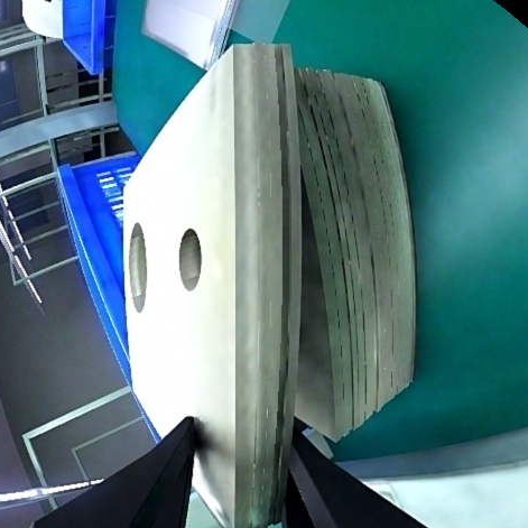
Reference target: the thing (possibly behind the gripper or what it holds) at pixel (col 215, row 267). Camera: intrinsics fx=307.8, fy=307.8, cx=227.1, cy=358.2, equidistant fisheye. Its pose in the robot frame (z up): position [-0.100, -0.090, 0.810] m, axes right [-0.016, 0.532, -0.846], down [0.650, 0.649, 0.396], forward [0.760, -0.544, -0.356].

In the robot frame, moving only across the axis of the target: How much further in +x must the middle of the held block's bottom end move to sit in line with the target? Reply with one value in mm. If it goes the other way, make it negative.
8.0
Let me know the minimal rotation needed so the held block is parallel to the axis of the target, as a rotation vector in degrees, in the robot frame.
[-8, 14, 0]
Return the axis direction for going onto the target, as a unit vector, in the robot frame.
[0.00, 0.00, -1.00]
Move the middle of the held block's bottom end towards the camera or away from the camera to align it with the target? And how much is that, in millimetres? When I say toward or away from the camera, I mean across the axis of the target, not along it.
away, 17.7 mm
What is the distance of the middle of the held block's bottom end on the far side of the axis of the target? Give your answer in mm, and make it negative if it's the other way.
-17.7
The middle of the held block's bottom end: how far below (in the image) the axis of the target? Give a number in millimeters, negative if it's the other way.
3.3
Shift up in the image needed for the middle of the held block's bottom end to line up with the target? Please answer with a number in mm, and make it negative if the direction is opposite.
3.3
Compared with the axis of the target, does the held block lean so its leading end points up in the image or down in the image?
down
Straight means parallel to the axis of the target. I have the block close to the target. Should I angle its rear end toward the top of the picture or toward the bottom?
Bottom
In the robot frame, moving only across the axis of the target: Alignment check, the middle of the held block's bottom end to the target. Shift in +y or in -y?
-y
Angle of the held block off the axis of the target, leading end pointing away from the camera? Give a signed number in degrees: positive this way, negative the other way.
2
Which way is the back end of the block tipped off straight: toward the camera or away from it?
The back end is tipped toward the camera.
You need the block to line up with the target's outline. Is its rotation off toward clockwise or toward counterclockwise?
It's off toward counterclockwise.
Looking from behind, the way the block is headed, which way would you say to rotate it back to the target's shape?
Clockwise.
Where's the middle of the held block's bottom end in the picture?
(186, 283)
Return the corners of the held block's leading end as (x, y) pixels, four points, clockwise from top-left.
(147, 180), (290, 43), (281, 522), (154, 381)
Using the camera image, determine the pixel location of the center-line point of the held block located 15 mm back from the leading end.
(158, 284)
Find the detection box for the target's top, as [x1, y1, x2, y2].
[144, 64, 336, 443]
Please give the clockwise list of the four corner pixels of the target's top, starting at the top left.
(144, 175), (273, 64), (336, 443), (194, 351)
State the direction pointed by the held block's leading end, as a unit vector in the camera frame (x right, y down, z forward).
[0.89, -0.13, 0.44]
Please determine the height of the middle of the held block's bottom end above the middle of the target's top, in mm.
25.9 mm
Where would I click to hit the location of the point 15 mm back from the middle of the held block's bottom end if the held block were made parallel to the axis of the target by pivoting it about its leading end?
(159, 293)
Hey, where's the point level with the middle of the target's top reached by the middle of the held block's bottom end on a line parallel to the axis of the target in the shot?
(230, 268)
